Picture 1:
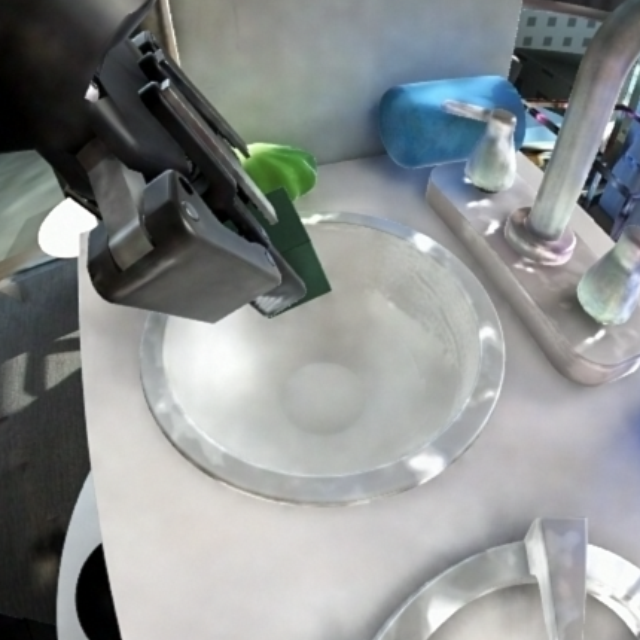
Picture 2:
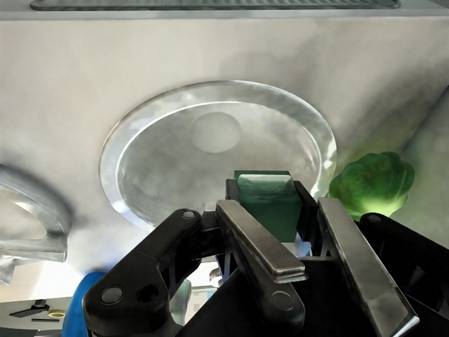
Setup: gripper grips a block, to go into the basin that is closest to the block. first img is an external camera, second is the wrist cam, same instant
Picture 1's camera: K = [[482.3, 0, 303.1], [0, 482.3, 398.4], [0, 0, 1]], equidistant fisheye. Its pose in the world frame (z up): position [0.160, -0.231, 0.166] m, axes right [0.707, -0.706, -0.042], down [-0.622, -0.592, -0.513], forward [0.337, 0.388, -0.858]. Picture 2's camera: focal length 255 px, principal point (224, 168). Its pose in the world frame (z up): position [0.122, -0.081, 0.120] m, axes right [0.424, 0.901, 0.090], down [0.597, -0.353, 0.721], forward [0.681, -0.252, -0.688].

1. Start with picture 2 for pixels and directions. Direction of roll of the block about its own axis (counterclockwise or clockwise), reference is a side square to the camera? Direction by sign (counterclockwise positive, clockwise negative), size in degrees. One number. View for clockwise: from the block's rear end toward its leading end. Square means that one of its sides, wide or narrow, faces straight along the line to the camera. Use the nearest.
-17
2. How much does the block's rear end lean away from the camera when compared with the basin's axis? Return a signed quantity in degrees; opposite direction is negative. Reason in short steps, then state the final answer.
Leading end at (259, 188)
30 mm back along its center line: (266, 217)
If it were straight, that would be at (268, 226)
The difference has a component of 7.3 px toward the camera
At about 0.86 px/mm, that's 7.3 / 0.86 = 8.5 mm
Its rear end leans asin(8.5 / 30) = 16° that way, so its leading end points away from the camera
=> -16
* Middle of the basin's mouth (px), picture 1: (321, 322)
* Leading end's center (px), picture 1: (288, 276)
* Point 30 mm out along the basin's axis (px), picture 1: (320, 273)
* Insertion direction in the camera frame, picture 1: [0.04, 0.51, 0.86]
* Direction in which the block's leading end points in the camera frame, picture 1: [0.28, 0.35, 0.89]
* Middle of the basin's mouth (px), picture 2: (221, 189)
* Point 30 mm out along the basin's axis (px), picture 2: (225, 224)
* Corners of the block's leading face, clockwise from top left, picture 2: (234, 169), (289, 170), (282, 206), (232, 206)
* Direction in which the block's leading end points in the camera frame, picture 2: [-0.02, -0.50, 0.86]
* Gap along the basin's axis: 7.2 mm
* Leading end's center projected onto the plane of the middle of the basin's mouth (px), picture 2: (257, 181)
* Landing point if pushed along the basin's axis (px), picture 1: (289, 286)
